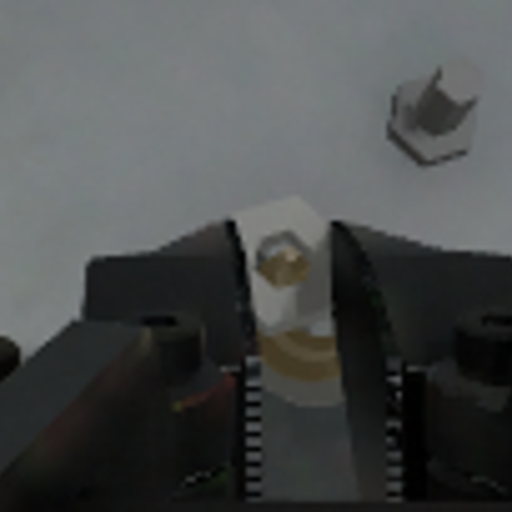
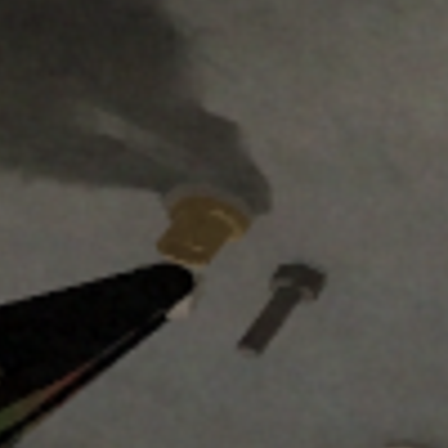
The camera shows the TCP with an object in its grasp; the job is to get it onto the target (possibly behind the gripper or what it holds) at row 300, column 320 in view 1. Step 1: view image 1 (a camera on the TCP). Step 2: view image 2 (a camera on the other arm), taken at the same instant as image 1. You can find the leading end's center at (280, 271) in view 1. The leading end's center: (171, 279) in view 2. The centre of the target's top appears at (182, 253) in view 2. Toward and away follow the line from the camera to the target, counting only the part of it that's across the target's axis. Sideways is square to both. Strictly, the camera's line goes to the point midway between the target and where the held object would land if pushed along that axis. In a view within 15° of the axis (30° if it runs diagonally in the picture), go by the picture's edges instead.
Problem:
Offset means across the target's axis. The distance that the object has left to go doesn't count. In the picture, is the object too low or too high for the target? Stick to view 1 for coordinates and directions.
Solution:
It's too high in the picture.
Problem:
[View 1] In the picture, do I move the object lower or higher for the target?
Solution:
Move it lower in the picture.
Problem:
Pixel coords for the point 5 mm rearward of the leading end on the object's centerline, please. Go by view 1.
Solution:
(282, 259)
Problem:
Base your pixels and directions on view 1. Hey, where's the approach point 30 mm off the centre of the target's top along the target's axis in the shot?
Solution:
(362, 245)
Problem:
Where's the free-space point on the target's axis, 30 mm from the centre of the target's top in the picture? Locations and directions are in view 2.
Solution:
(75, 387)
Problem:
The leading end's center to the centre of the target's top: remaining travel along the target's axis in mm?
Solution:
7.7 mm
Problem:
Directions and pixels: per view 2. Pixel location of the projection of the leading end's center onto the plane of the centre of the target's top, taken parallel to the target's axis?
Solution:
(197, 246)
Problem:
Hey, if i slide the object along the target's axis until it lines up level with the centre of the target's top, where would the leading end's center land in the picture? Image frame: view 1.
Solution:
(272, 285)
